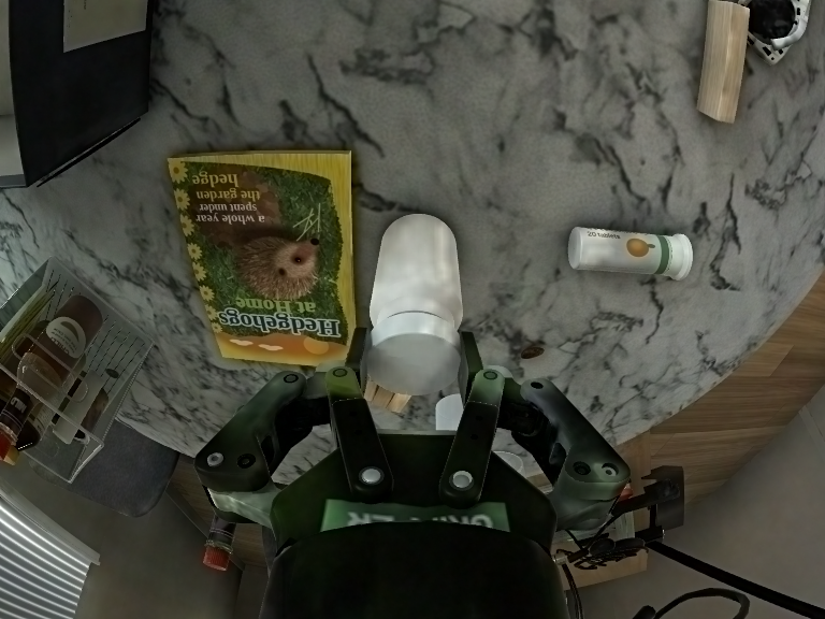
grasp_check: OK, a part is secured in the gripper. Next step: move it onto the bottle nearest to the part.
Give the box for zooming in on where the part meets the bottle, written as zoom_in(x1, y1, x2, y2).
zoom_in(310, 260, 480, 430)
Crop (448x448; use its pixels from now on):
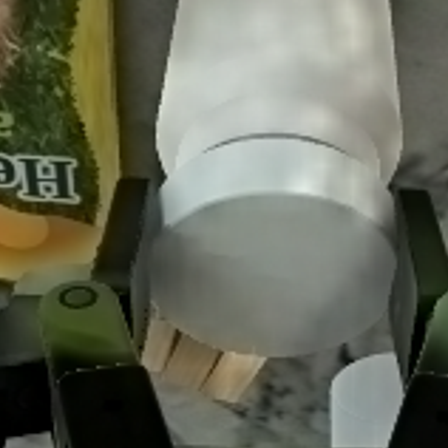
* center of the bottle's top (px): x=276, y=212
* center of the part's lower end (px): x=273, y=230
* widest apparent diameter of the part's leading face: 250 px
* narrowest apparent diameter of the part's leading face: 170 px
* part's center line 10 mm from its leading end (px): x=273, y=270
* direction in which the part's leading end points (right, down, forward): [0.01, -0.67, 0.74]
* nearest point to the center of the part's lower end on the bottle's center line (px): x=274, y=238
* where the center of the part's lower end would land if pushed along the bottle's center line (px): x=274, y=204
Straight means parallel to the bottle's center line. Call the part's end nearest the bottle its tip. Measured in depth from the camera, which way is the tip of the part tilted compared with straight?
Toward the camera
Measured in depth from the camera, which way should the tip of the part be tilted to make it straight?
Away from the camera
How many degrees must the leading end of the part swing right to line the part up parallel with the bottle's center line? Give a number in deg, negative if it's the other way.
1
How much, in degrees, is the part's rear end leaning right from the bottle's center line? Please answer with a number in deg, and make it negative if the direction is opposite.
1
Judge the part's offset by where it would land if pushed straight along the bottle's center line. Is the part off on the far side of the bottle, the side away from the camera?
No
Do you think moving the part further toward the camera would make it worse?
Yes
